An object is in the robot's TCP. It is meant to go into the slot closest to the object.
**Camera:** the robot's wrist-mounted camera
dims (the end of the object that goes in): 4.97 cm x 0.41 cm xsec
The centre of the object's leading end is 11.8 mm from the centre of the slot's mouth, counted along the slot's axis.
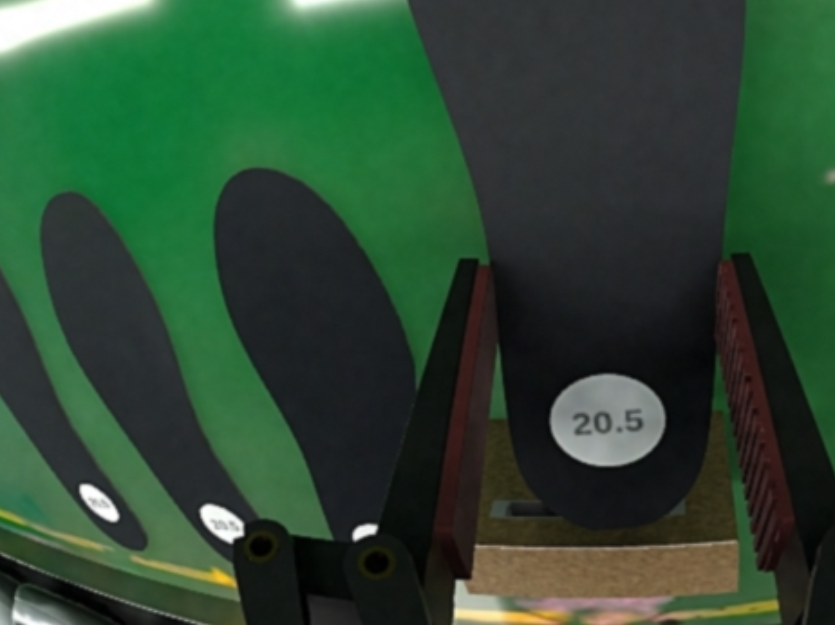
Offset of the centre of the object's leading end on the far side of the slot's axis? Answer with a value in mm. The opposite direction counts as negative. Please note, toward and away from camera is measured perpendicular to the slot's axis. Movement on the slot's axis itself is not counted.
-19.1
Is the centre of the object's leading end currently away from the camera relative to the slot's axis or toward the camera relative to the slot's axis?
toward
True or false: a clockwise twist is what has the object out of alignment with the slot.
False
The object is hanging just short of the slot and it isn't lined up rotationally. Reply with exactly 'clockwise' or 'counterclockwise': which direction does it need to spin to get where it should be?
clockwise
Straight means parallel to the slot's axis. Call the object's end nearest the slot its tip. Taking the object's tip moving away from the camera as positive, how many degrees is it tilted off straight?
-5°
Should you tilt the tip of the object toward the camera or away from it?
away
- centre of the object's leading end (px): [620, 524]
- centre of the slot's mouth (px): [586, 509]
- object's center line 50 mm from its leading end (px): [600, 386]
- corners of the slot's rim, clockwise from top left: [508, 501], [669, 499], [669, 514], [504, 516]
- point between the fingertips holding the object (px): [605, 291]
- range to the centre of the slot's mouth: 23.7 cm
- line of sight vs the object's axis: 46 degrees
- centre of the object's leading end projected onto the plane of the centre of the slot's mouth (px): [623, 548]
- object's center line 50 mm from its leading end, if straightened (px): [602, 396]
